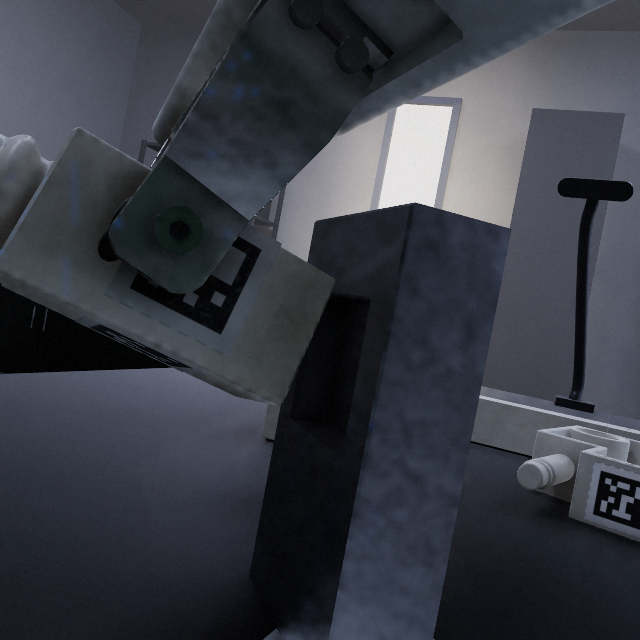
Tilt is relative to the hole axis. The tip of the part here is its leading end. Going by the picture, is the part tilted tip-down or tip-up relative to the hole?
tip-down
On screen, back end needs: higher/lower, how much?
Lower, 18°
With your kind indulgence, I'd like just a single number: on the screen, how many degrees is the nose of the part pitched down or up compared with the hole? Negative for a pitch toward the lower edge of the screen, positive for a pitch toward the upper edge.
-18°
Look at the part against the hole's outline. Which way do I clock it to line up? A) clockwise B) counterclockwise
A
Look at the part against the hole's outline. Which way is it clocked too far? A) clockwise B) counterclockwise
B
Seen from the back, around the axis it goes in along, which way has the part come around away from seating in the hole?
Counterclockwise
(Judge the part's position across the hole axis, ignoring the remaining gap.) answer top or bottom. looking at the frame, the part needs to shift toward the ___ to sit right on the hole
bottom
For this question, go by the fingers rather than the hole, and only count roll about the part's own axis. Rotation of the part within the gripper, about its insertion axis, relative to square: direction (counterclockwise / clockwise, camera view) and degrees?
counterclockwise, 9°
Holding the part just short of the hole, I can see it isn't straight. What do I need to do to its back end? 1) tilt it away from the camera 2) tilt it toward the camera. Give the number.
1
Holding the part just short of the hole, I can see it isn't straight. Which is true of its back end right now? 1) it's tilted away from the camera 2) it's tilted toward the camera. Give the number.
2
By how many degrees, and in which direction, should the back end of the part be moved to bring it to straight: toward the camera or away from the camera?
2°, away from the camera
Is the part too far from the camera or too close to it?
Too far from the camera, by 9 mm.
